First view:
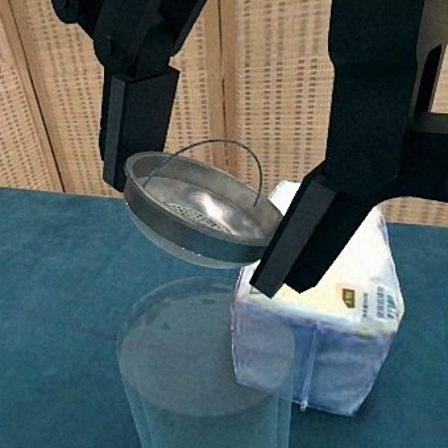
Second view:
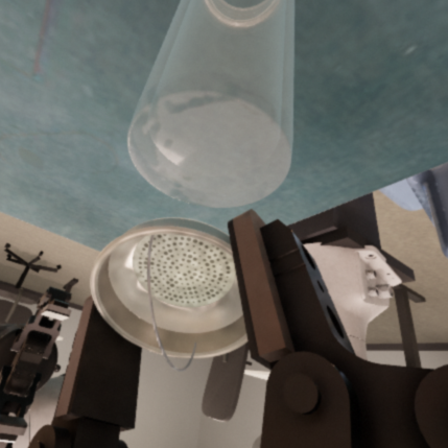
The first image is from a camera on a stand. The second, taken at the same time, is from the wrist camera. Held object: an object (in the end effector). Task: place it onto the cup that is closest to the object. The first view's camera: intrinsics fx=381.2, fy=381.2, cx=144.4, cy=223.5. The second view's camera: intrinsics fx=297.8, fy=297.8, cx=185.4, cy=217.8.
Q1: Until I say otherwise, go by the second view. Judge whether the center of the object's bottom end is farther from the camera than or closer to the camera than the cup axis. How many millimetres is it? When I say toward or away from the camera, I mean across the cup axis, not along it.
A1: Farther, 0.5 mm
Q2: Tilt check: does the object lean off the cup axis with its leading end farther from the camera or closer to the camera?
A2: Farther
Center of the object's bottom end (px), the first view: [188, 231]
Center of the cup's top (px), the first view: [201, 332]
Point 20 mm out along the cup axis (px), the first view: [197, 293]
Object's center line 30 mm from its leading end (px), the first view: [229, 144]
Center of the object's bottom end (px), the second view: [183, 268]
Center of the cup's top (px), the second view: [205, 162]
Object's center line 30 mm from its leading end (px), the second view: [164, 348]
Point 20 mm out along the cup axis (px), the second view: [197, 202]
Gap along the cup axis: 46.6 mm
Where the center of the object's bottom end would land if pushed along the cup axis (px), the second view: [205, 163]
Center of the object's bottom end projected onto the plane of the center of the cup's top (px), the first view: [200, 332]
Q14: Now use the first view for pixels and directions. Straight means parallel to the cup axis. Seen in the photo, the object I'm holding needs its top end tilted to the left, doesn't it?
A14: Yes
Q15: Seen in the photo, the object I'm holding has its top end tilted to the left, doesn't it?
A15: No
